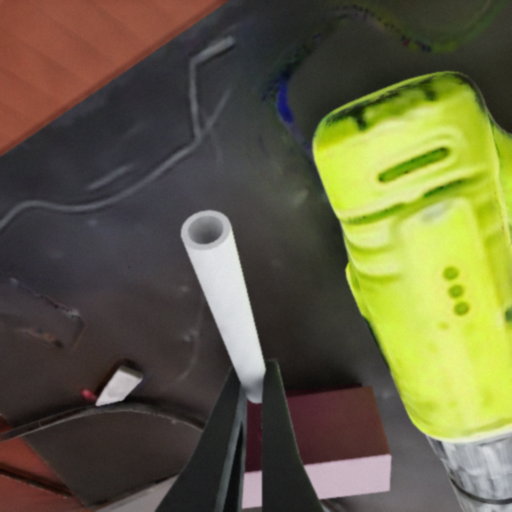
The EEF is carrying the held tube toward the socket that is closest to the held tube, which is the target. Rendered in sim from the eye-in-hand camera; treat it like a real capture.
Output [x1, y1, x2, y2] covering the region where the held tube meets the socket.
[170, 320, 340, 490]
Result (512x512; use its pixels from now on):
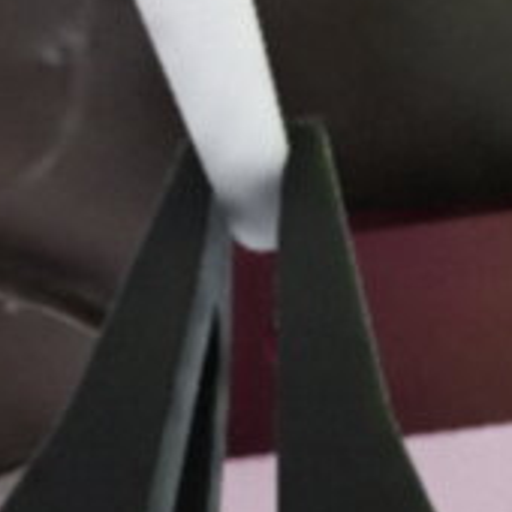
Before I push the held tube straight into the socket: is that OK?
No. Swing the held tube's tail end 14° away from the camera, pivoting on its leading end. Then guide it straight in.
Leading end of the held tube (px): (263, 212)
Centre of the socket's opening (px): (303, 336)
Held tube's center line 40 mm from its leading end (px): (210, 47)
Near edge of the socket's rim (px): (316, 373)
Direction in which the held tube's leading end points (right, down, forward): [0.10, 0.57, 0.82]
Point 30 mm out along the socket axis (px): (254, 195)
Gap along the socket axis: 26 mm
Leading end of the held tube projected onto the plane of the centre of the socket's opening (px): (305, 332)
